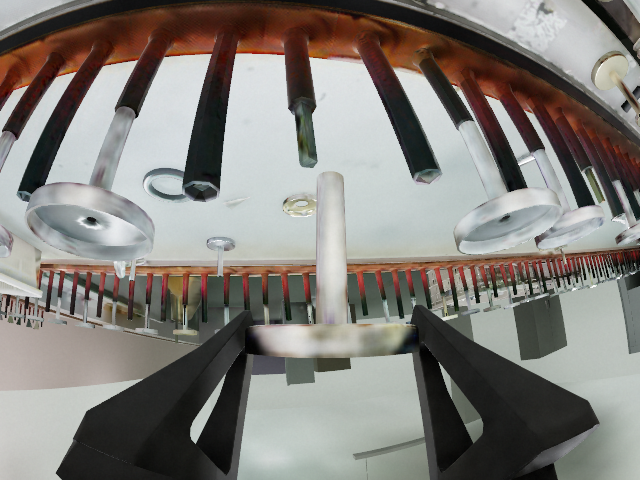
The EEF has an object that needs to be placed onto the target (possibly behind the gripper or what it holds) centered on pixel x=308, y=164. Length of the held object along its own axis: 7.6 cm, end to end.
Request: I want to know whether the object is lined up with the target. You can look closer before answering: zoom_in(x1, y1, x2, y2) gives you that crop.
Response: zoom_in(280, 150, 400, 270)
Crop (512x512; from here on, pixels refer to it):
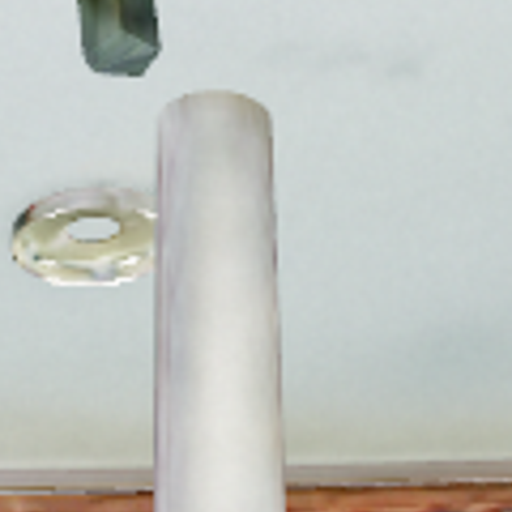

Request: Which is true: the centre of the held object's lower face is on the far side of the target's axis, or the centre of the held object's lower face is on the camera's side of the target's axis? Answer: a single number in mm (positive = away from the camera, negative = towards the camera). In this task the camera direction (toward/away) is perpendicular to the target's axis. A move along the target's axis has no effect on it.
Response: -1.6

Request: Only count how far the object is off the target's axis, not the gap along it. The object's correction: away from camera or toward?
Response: Away from the camera.

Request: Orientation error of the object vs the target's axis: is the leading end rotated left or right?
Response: Right

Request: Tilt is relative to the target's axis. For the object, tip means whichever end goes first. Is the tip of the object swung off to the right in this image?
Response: Yes.

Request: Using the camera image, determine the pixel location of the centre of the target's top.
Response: (122, 60)

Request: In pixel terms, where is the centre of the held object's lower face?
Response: (213, 122)

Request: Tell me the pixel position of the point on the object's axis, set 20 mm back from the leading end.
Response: (216, 291)

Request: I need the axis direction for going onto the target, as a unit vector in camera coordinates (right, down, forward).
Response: [-0.08, -0.93, 0.37]

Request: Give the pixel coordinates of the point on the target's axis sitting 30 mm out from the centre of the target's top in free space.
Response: (140, 298)

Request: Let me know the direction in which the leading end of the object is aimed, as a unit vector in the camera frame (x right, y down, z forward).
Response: [0.00, -0.93, 0.35]

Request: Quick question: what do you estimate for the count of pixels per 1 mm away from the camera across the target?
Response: 5.3

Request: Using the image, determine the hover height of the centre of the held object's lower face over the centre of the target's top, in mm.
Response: 10.7

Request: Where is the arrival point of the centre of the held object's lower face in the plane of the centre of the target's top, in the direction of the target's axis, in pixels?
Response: (204, 43)
